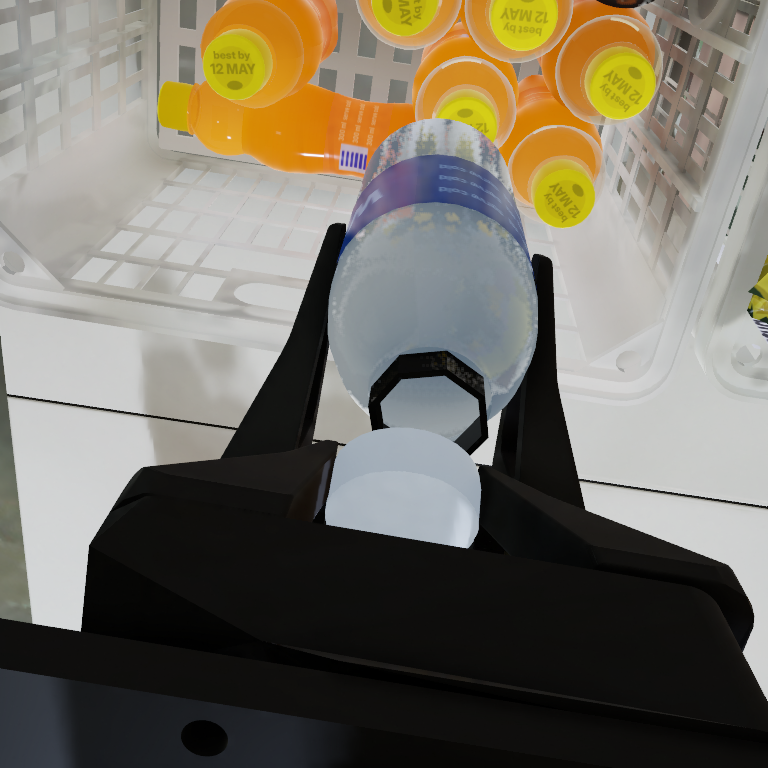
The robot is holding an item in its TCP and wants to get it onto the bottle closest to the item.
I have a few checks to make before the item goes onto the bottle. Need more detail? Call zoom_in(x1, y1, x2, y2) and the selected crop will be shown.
zoom_in(270, 310, 550, 590)
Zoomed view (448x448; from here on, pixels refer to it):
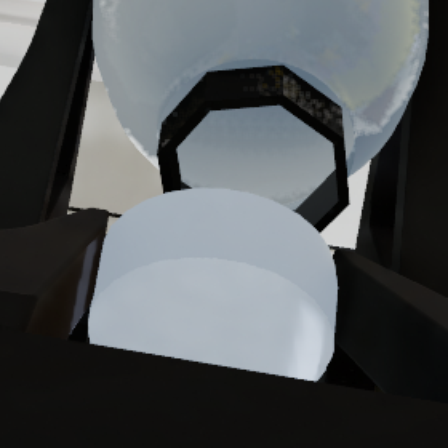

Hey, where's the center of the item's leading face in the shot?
[216, 270]

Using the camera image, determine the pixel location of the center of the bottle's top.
[253, 179]

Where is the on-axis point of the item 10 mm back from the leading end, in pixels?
[210, 333]

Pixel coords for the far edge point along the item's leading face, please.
[212, 343]

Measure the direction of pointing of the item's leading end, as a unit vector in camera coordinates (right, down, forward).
[0.09, -0.68, 0.73]

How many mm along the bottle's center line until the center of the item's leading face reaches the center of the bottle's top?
6.2 mm

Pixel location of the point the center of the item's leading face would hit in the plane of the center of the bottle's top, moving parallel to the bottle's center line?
[219, 242]

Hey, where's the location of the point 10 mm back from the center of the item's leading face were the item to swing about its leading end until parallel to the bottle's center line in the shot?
[212, 319]

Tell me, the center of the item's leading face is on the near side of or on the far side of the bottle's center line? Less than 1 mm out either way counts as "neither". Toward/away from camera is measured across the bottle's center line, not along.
far side

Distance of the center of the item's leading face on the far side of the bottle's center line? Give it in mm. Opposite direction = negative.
+9.8

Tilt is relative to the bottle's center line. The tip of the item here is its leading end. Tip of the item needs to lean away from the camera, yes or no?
Yes
